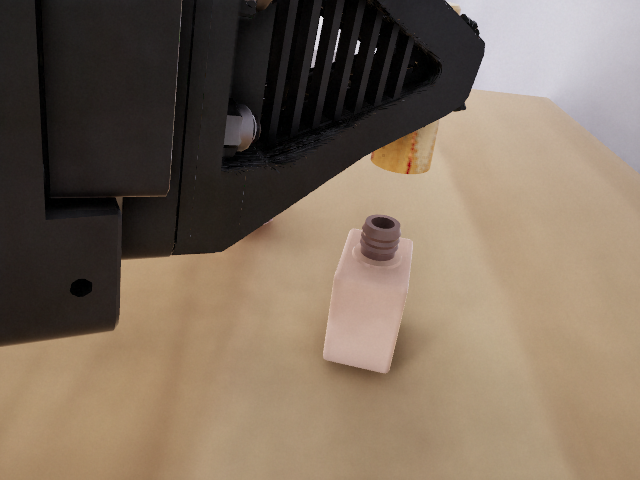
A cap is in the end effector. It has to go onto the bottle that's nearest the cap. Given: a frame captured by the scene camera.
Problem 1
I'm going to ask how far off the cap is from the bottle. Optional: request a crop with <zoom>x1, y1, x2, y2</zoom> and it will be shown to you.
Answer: <zoom>300, 90, 460, 250</zoom>
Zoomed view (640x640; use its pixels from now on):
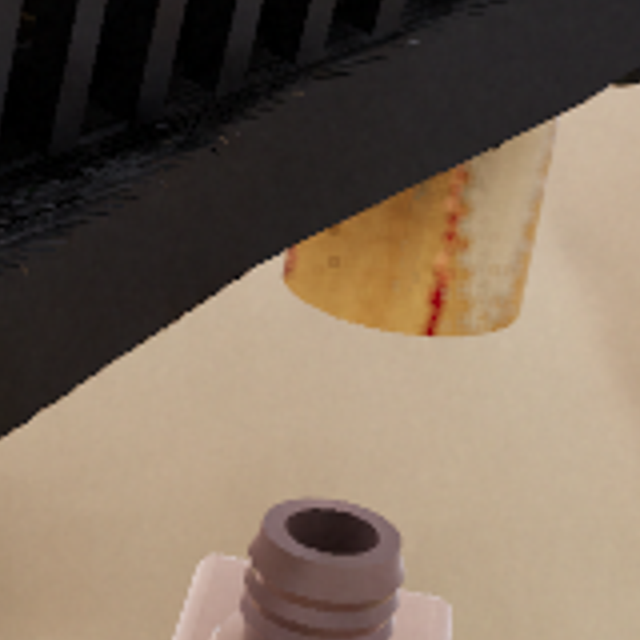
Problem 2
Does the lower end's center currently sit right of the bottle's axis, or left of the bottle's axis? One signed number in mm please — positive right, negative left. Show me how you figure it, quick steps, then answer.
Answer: Lower end at (401, 289), bottle at (332, 531)
Gap along the axis ≈ 18.2 mm
Pushed straight on, it lands at (354, 526)
Its miss has a component of 21.5 px right
Scale that way ≈ 14.17 px/mm
Offset = 21.5 / 14.17 = 1.5 mm
=> 1.5
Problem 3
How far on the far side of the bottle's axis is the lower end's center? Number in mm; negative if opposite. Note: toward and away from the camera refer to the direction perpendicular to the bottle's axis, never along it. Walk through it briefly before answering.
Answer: Lower end at (401, 289), bottle at (332, 531)
Gap along the axis ≈ 18.2 mm
Pushed straight on, it lands at (354, 526)
Its miss has a component of 8.8 px away from the camera
Scale that way ≈ 6.52 px/mm
Offset = 8.8 / 6.52 = 1.3 mm
=> 1.3
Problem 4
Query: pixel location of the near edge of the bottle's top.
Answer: (325, 565)
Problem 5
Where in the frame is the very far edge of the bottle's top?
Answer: (338, 499)
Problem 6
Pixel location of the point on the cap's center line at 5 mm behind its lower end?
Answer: (414, 218)
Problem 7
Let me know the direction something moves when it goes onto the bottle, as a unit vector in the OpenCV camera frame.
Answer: [-0.10, 0.85, 0.51]
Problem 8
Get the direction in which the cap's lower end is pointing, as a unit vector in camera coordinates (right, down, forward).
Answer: [-0.10, 0.86, 0.49]
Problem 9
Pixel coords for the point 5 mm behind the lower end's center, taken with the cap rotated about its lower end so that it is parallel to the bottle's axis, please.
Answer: (414, 218)
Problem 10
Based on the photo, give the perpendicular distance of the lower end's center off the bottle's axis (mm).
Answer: 2.0 mm
